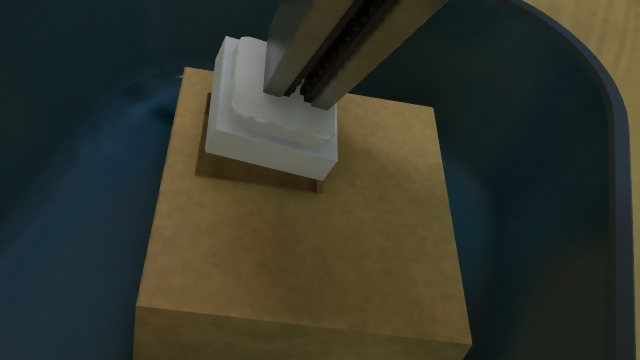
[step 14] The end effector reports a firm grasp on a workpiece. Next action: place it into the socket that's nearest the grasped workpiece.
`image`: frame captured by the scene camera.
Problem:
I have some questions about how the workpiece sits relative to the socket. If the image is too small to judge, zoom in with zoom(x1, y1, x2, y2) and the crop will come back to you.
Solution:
zoom(140, 40, 380, 280)
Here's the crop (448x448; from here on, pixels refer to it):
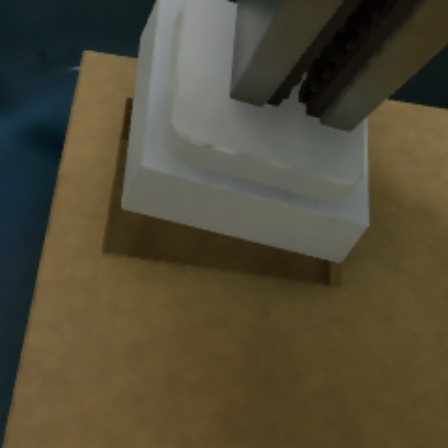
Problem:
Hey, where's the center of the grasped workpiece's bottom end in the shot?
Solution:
(238, 148)
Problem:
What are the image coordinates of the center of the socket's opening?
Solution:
(229, 188)
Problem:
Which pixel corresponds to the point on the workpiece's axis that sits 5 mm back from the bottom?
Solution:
(250, 126)
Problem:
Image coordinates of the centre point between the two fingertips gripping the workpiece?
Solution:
(298, 46)
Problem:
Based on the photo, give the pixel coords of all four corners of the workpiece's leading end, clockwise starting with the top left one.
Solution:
(140, 36), (341, 94), (341, 264), (120, 209)
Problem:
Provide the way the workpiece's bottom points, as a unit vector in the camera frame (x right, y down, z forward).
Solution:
[-0.39, 0.53, 0.75]
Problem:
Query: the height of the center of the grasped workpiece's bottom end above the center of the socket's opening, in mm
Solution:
8
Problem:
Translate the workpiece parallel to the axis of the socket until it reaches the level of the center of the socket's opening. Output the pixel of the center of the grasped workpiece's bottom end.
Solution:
(230, 188)
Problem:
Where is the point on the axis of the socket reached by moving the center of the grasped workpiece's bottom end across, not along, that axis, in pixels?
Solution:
(237, 147)
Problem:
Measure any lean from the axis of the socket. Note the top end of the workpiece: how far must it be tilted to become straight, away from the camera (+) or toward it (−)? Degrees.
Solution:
7°
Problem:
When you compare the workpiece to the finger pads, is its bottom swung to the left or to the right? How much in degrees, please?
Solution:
0 deg
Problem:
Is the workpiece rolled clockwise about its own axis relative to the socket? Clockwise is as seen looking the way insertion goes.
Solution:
no
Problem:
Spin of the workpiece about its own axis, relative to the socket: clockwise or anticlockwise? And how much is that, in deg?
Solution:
2 deg anticlockwise
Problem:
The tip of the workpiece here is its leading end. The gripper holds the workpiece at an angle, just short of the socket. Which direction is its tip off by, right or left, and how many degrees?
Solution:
Left, 12 degrees
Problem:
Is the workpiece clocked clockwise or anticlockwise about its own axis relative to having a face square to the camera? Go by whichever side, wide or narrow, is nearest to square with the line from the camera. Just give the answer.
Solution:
anticlockwise
